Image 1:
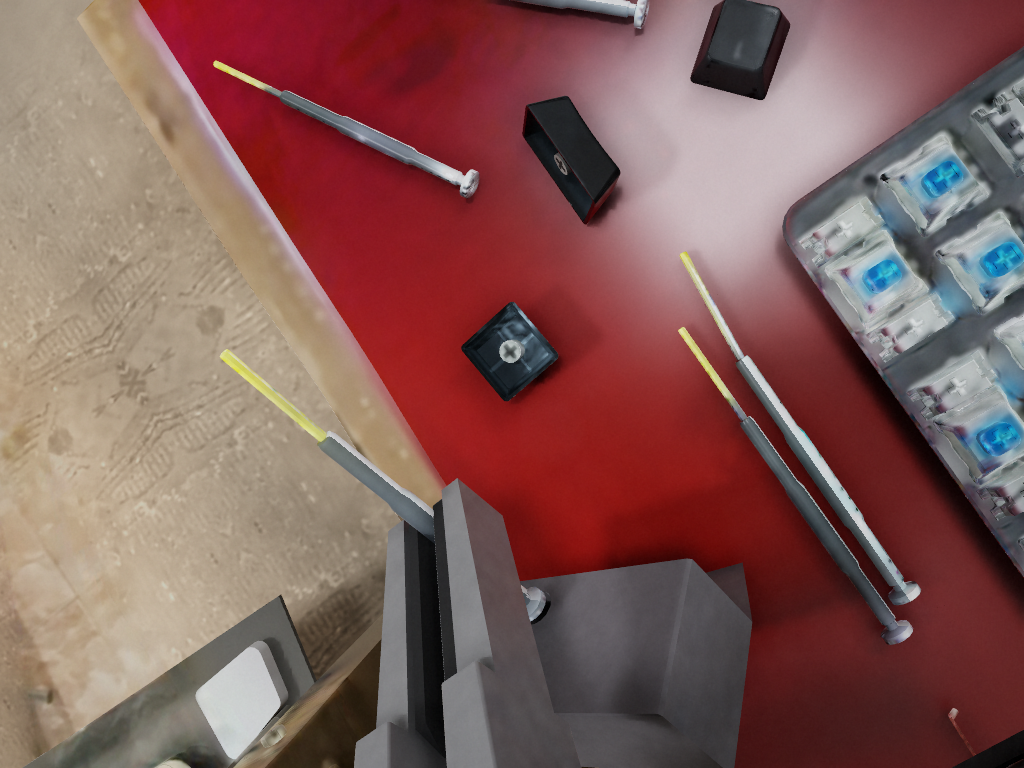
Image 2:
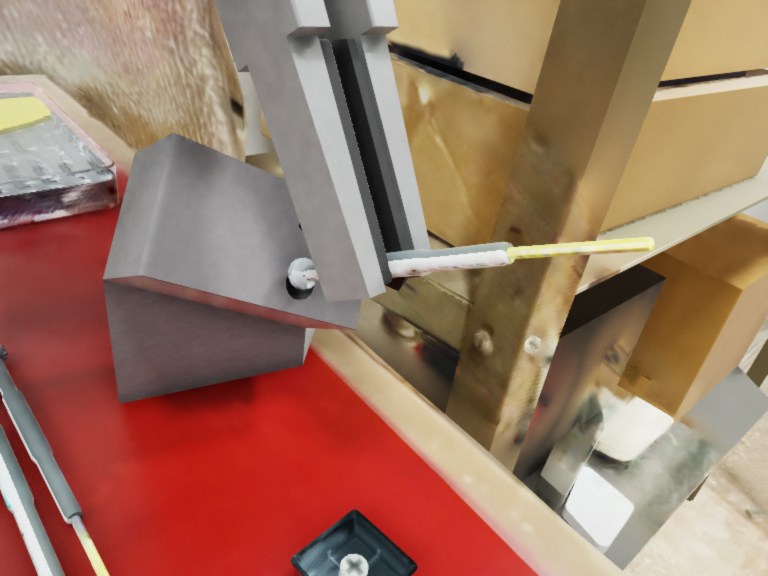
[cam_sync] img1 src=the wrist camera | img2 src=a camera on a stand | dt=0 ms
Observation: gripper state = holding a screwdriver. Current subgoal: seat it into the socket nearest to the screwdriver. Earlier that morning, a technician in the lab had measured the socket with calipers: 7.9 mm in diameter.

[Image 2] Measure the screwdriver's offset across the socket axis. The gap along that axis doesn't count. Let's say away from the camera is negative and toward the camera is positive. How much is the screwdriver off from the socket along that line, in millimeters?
+1.5 mm
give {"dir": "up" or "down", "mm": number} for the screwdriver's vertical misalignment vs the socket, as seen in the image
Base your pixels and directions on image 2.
{"dir": "up", "mm": 2.2}
